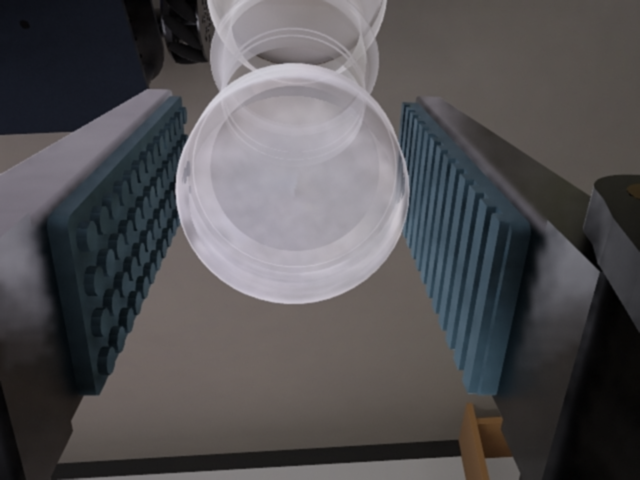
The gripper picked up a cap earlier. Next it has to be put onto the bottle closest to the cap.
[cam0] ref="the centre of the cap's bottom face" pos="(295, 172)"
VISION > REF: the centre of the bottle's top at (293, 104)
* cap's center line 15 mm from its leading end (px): (293, 193)
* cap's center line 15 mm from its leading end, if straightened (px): (294, 226)
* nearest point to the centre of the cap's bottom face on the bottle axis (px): (292, 173)

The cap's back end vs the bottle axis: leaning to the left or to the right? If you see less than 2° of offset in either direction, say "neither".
neither

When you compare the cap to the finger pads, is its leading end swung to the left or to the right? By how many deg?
1° right
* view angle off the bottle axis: 34°

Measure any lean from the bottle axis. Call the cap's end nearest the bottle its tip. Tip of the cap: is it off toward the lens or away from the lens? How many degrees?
Away from the lens, 26°

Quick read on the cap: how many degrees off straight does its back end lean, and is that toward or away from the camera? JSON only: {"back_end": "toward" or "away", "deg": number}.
{"back_end": "toward", "deg": 26}
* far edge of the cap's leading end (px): (292, 269)
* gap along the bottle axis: 24.2 mm
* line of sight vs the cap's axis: 14°
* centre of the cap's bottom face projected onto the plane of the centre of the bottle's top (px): (295, 104)
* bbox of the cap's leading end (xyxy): [190, 62, 400, 268]
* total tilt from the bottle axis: 27°
